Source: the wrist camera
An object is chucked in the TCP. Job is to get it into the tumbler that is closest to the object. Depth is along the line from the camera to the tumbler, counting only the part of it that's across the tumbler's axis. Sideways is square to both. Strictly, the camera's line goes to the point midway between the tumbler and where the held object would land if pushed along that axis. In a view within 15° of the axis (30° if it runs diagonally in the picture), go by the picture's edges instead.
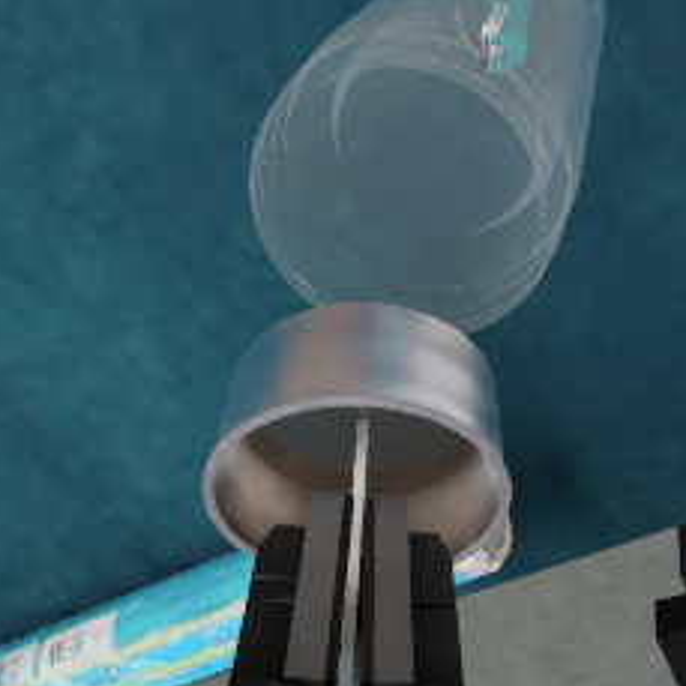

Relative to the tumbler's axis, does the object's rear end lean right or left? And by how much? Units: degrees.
16° right

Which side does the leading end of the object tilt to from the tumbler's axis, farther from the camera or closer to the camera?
closer

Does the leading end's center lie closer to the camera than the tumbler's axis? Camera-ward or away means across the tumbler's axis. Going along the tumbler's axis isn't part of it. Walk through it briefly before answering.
Leading end at (365,396), tumbler at (400,204)
Gap along the axis ≈ 23.8 mm
Pushed straight in, it lands at (394,330)
Its miss has a component of 115.7 px farther from the camera
Scale that way ≈ 4.45 px/mm
Offset = 115.7 / 4.45 = 26.0 mm
=> no
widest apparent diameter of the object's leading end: 264 px
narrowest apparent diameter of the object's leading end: 174 px
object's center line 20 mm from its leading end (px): (358,491)
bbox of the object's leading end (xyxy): [232, 302, 495, 476]
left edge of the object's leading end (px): (236,364)
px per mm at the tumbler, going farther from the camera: 4.7
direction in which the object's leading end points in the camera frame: [-0.02, -0.60, 0.80]
